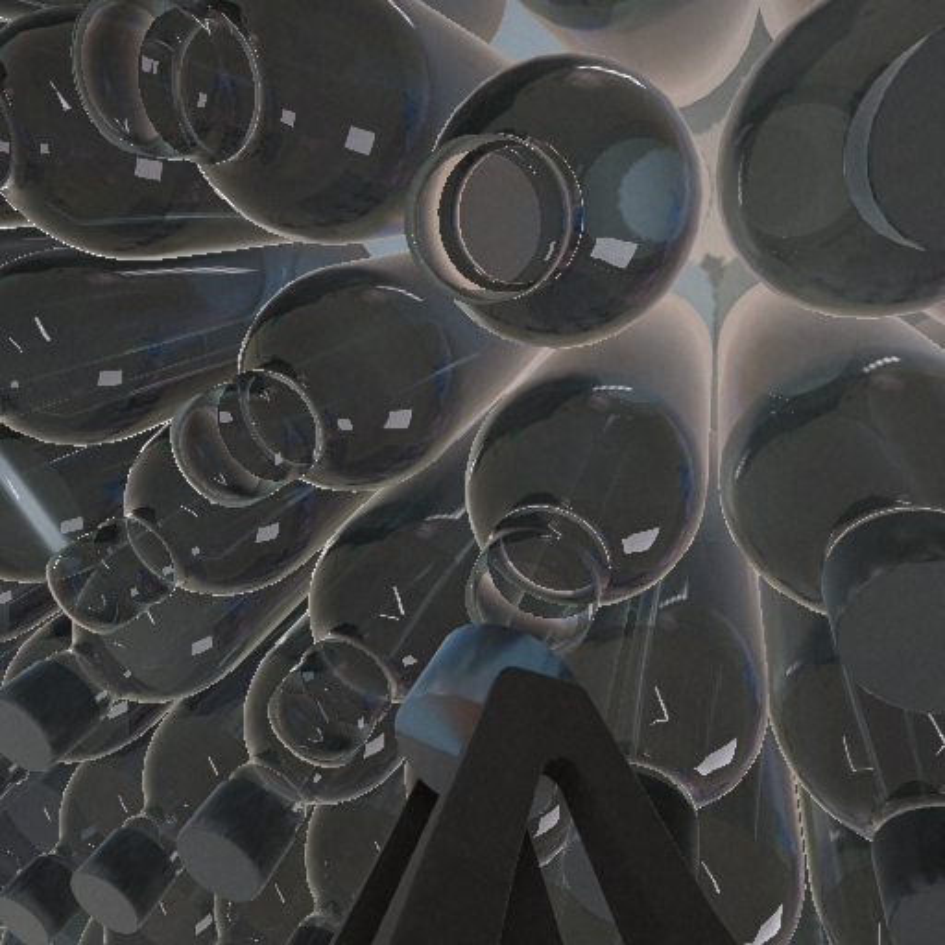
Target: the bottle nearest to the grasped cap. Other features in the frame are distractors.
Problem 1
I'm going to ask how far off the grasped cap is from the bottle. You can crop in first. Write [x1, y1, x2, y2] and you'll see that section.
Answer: [390, 490, 700, 800]
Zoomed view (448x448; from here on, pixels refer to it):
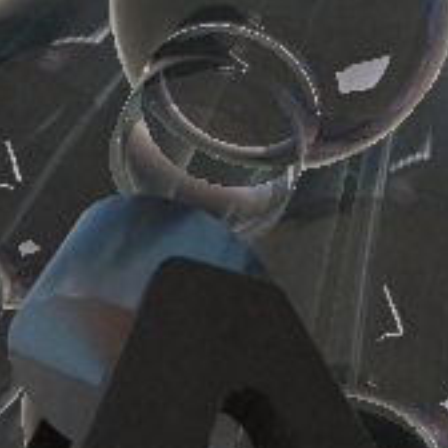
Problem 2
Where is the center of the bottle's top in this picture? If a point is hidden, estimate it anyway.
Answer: (197, 171)
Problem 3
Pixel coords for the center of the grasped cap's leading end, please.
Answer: (172, 283)
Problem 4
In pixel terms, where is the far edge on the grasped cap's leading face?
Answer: (145, 346)
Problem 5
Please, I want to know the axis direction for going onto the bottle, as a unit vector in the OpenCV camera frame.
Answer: [0.32, -0.37, 0.87]
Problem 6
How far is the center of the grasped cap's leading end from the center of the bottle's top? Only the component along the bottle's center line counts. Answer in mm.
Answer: 11 mm
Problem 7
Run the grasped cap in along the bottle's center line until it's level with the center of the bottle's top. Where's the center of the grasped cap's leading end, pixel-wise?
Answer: (196, 227)
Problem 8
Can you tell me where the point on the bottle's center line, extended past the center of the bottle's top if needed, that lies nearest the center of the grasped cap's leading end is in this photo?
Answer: (172, 224)
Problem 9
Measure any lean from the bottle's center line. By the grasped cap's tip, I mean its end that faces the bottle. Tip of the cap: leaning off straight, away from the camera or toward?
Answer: Toward
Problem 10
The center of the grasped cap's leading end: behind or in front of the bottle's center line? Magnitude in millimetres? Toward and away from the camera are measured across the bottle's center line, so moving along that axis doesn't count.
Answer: 8 mm behind
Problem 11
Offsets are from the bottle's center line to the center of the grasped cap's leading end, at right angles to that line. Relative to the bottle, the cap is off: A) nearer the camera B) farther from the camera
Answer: B
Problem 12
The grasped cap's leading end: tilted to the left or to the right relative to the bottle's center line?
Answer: right
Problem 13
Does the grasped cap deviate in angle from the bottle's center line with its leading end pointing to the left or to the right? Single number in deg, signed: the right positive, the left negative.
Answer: 3
